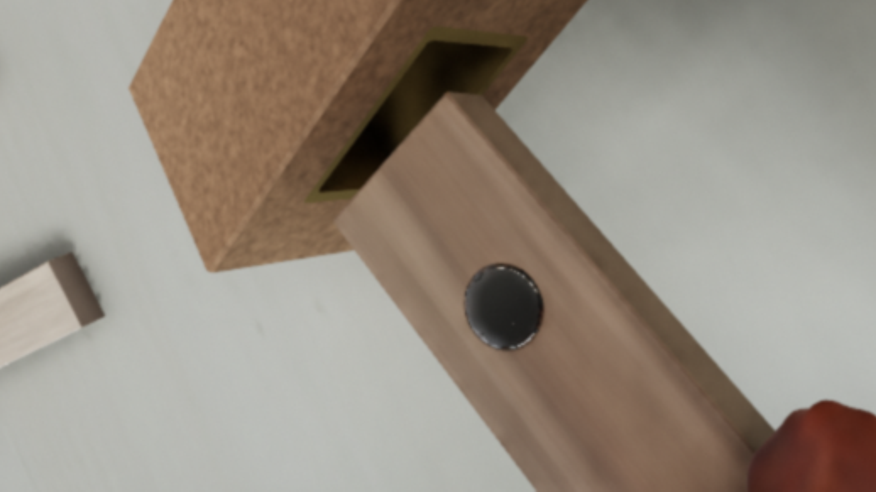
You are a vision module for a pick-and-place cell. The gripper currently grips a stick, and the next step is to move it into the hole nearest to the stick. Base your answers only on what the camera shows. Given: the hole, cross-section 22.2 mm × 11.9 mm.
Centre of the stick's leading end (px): (406, 155)
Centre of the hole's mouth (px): (414, 121)
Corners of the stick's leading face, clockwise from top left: (446, 90), (481, 93), (371, 212), (329, 219)
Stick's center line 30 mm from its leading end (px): (611, 407)
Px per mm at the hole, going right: 9.9
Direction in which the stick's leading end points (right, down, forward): [-0.63, -0.72, 0.29]
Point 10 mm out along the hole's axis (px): (461, 198)
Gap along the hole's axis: 4.0 mm
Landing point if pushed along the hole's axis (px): (388, 125)

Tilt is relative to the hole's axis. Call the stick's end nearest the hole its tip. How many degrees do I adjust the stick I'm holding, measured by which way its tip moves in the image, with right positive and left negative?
7.9°

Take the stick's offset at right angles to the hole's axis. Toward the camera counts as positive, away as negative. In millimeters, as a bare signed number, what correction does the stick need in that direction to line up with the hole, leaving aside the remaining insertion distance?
-2.1

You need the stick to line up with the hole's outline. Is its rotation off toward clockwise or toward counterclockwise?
It's off toward clockwise.

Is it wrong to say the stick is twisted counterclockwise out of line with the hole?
Yes

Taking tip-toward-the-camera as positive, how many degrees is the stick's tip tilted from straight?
6.9 degrees

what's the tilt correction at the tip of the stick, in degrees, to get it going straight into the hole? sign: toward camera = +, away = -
-6.9°
